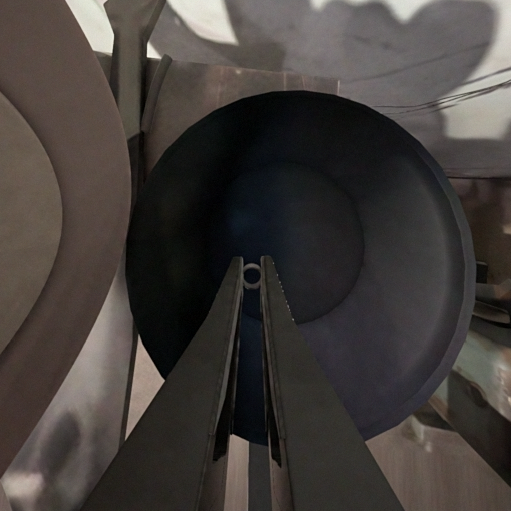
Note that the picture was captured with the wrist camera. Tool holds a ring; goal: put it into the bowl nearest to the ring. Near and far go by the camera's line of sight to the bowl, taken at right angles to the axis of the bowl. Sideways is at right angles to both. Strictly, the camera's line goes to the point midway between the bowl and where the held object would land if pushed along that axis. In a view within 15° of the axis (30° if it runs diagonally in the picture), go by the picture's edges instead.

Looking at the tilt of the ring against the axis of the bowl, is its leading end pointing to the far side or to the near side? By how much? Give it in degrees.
near side, 0.2°
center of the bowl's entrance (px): [297, 253]
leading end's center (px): [251, 274]
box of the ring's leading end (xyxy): [241, 263, 262, 286]
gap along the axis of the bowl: 1 mm
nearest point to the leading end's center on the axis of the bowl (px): [297, 253]
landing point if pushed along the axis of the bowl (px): [251, 274]
